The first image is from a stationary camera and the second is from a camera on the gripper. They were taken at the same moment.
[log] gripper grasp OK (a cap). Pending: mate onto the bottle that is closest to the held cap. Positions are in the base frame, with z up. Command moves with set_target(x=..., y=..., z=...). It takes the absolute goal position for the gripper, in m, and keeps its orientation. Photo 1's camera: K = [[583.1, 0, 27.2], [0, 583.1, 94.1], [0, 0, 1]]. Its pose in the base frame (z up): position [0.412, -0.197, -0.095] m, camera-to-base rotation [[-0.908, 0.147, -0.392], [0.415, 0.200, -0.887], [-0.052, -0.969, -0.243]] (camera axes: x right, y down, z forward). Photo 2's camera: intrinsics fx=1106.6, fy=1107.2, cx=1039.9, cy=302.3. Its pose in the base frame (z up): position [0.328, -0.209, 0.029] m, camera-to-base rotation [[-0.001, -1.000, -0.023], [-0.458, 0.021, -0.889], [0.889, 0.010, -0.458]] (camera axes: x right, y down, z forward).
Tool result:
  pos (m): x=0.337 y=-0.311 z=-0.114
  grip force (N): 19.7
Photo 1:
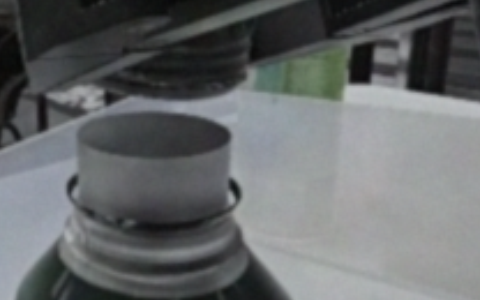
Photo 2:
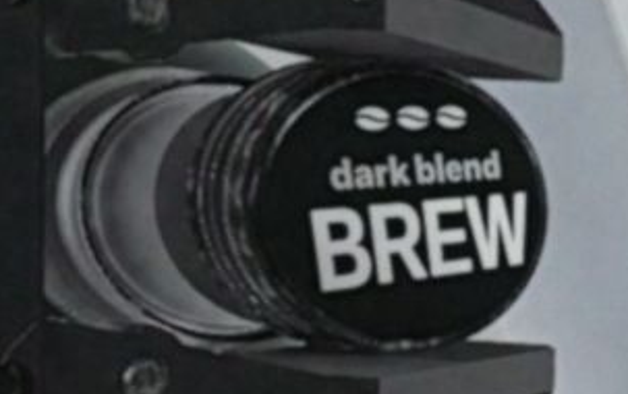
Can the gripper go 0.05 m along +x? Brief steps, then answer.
Now at x=0.337 y=-0.311 z=-0.114
Move by x=0.050 y=0.000 z=0.000
x: 0.337 + 0.050 = 0.387
y: -0.311 + 0.000 = -0.311
z: -0.114 + 0.000 = -0.114
Answer: set_target(x=0.387, y=-0.311, z=-0.114)
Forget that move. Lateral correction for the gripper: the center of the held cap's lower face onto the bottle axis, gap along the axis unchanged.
set_target(x=0.337, y=-0.311, z=-0.114)
